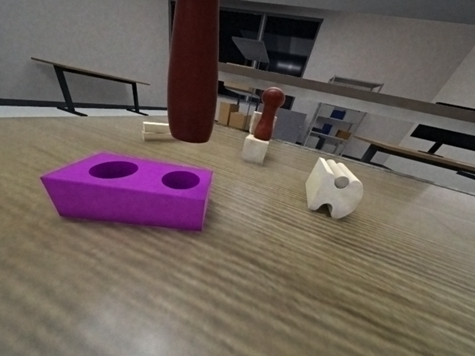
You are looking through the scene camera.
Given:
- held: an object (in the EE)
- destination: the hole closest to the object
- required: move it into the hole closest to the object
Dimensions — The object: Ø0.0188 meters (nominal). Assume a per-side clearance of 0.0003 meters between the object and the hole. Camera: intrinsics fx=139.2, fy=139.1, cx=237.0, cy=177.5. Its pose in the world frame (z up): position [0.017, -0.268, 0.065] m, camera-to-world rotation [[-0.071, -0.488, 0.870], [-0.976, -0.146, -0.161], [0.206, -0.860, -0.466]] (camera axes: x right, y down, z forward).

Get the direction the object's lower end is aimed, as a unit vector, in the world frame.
[0.02, 0.01, -1.00]
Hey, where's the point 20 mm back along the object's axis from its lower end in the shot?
(193, 86)
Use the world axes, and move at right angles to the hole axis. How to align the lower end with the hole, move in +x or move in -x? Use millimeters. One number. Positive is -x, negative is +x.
-2.9
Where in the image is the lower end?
(190, 137)
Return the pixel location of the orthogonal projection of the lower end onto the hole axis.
(182, 134)
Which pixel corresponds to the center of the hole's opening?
(181, 179)
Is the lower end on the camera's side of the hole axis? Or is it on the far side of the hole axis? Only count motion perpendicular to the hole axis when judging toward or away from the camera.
camera's side
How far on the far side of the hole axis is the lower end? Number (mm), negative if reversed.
-3.8
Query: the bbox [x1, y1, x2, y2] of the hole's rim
[161, 170, 199, 189]
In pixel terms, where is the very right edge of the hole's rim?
(199, 179)
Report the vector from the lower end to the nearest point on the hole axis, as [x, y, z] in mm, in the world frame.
[2.9, 4.4, 0.0]
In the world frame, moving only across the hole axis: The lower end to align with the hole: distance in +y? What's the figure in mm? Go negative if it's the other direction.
4.4
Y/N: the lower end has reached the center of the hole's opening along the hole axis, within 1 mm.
no
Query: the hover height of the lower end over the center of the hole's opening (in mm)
24.5 mm
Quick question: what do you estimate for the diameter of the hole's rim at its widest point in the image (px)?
38 px
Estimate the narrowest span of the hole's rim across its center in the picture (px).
18 px
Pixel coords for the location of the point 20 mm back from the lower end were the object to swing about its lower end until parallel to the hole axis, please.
(193, 86)
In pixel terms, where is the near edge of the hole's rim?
(180, 189)
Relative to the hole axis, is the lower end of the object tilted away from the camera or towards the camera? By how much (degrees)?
away, 1°
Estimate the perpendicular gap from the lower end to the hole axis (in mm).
5.2 mm
